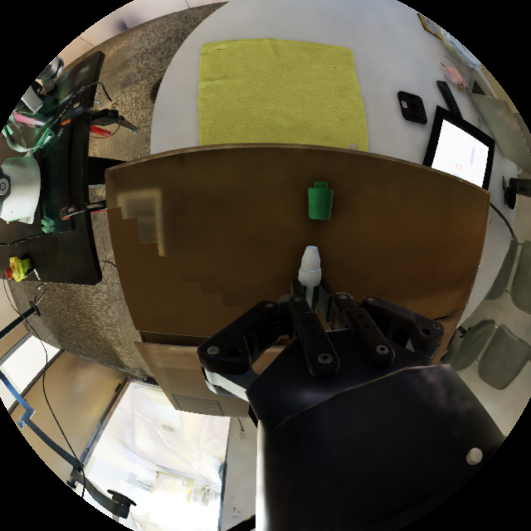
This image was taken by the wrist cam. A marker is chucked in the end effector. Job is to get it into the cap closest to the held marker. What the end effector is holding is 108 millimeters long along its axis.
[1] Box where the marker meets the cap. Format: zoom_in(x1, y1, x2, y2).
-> zoom_in(250, 210, 370, 330)
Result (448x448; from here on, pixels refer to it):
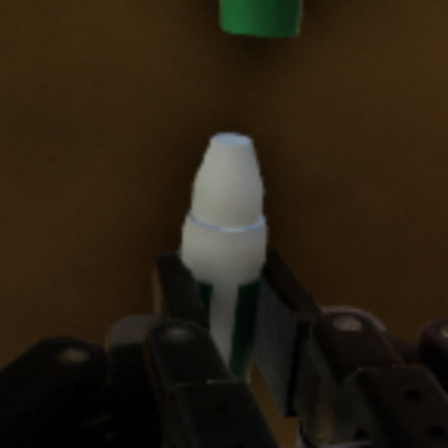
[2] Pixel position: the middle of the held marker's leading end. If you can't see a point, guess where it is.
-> x=231, y=139
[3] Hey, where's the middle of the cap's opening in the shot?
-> x=259, y=31
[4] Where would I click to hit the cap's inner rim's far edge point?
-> x=259, y=28
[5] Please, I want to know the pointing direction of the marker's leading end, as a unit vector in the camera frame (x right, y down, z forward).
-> [0.00, -0.93, -0.36]
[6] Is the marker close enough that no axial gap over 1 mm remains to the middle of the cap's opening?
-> no
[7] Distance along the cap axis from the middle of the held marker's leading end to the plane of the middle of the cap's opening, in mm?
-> 21.1 mm
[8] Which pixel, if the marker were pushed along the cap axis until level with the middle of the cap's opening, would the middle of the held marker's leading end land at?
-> x=238, y=35
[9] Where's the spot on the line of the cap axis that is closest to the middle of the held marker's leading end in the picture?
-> x=253, y=130
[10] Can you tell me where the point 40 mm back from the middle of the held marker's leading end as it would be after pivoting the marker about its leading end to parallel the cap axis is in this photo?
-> x=215, y=316
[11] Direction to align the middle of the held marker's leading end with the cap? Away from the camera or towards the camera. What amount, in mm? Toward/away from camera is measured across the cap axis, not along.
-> Can't tell exactly from this view: probably between 2.0 mm away and 29.0 mm away. A closer look or another angle would help.
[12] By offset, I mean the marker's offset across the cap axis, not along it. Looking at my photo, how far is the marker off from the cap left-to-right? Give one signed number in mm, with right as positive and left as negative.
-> -4.3 mm
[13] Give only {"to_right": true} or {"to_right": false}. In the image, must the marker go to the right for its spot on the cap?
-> {"to_right": true}
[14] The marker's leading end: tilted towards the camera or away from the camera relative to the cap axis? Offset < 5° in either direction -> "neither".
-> neither
